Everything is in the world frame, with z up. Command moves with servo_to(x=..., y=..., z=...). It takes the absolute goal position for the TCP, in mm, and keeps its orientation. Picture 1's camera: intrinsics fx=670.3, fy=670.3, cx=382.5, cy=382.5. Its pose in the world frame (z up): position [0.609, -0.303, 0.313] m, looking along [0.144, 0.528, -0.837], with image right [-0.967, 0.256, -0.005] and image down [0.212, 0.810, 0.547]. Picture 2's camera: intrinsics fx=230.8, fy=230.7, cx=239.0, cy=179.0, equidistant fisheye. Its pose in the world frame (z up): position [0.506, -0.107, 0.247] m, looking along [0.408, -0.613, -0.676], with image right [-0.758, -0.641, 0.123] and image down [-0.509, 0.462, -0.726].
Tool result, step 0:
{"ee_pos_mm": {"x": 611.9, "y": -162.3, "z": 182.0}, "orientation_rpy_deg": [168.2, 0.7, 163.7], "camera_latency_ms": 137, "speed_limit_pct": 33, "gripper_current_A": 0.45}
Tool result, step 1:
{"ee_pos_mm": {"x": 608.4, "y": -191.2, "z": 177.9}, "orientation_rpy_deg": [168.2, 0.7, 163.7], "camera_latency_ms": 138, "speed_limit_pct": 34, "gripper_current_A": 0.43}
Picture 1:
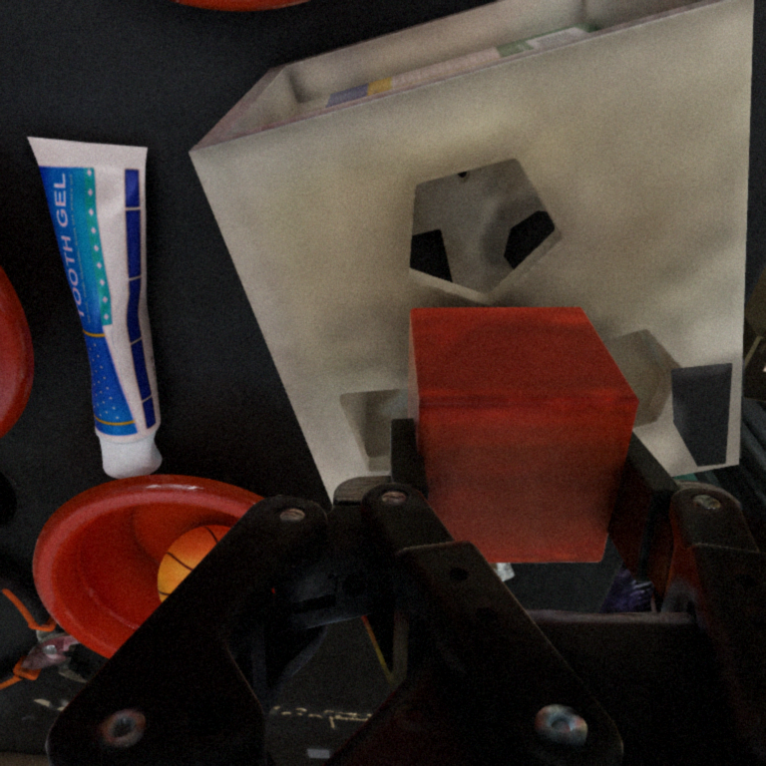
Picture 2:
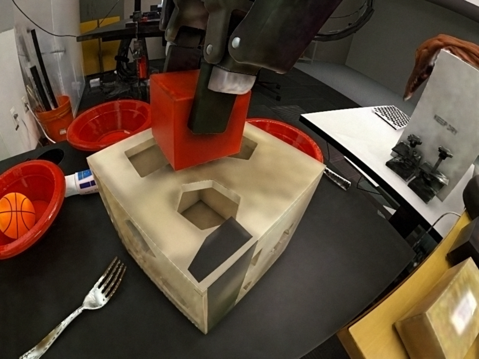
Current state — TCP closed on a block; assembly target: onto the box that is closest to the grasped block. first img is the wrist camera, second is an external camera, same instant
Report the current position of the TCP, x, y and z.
{"x": 608.4, "y": -191.2, "z": 177.9}
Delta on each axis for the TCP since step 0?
{"x": -3.5, "y": -28.9, "z": -4.1}
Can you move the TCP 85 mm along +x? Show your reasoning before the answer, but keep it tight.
Now at {"x": 608.4, "y": -191.2, "z": 177.9}
Move by {"x": 85.0, "y": 0.0, "z": 0.0}
x: 608.4 + 85.0 = 693.4
y: -191.2 + 0.0 = -191.2
z: 177.9 + 0.0 = 177.9
Final answer: servo_to(x=693.4, y=-191.2, z=177.9)
